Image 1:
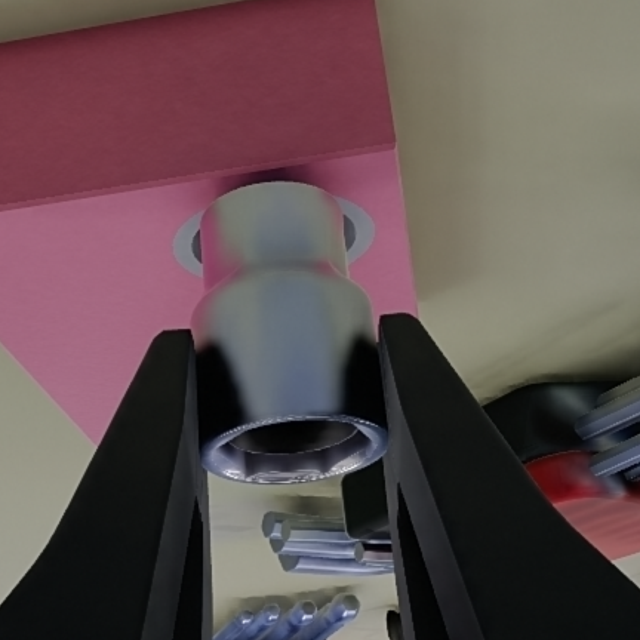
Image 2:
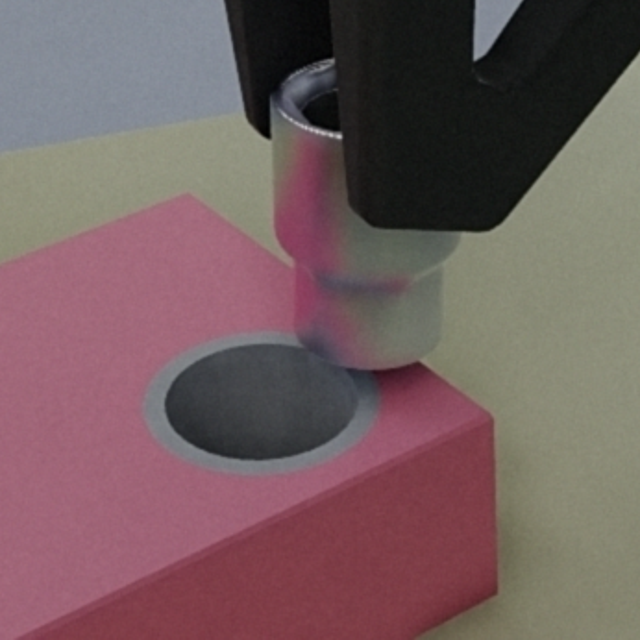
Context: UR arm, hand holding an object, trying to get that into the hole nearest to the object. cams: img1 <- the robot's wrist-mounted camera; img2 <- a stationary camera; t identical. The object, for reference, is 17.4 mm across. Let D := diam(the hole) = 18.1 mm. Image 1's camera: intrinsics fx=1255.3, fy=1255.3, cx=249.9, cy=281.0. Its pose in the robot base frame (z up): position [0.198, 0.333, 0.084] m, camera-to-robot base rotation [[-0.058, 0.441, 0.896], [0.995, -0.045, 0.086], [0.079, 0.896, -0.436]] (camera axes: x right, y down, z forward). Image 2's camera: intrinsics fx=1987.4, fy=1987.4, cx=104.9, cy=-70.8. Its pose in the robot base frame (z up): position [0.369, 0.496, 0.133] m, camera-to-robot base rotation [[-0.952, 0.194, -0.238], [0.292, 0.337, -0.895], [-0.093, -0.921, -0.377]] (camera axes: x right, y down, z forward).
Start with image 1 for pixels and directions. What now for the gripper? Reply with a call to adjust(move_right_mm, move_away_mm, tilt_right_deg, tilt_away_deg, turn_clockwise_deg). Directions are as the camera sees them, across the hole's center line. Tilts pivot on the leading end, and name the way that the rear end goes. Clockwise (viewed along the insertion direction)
adjust(0.1, 11.9, 0, 2, 0)
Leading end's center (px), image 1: (270, 219)
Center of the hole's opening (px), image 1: (273, 242)
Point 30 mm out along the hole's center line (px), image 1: (300, 509)
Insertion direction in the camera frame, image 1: [-0.08, -0.90, 0.44]
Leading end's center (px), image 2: (368, 328)
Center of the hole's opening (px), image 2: (261, 399)
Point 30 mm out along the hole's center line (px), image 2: (239, 115)
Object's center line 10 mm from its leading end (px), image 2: (368, 236)
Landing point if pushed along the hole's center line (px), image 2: (370, 360)
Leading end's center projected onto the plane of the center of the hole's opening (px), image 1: (267, 188)
